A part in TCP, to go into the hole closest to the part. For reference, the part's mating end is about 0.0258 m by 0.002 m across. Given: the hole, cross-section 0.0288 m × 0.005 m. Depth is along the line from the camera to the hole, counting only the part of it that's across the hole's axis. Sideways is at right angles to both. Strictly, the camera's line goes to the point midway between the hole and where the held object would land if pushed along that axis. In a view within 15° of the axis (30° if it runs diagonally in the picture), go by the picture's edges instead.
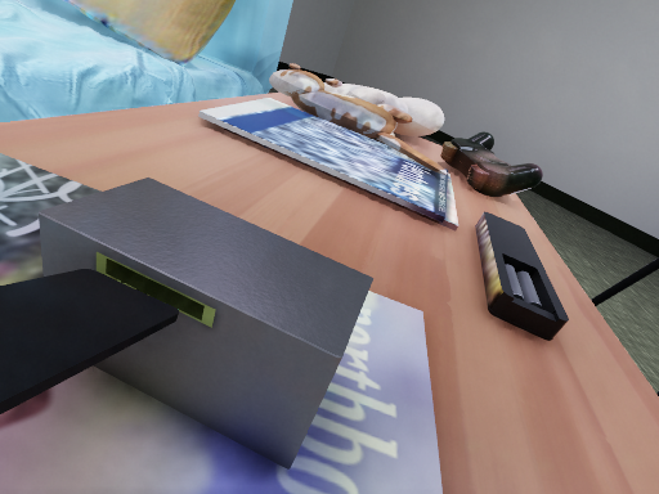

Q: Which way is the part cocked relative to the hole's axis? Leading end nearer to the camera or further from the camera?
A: Further
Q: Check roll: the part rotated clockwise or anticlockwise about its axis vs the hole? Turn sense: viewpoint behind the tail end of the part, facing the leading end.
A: Anticlockwise
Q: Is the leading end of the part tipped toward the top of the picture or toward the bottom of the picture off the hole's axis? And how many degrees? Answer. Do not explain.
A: Down, 10°
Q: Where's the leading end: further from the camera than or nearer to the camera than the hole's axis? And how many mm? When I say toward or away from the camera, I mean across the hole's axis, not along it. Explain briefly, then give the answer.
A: Leading end at (133, 292), hole at (153, 289)
Gap along the axis ≈ 7.3 mm
Pushed straight in, it lands at (156, 277)
Its miss has a component of 9.1 px nearer to the camera
Scale that way ≈ 2.74 px/mm
Offset = 9.1 / 2.74 = 3.3 mm
So: Nearer, 3.3 mm
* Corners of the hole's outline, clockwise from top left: (106, 257), (204, 305), (201, 320), (105, 273)
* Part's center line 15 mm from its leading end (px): (78, 311)
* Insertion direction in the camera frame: [0.29, -0.39, 0.87]
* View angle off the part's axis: 41°
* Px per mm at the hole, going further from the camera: 2.7
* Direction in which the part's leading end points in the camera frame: [0.18, -0.12, 0.98]
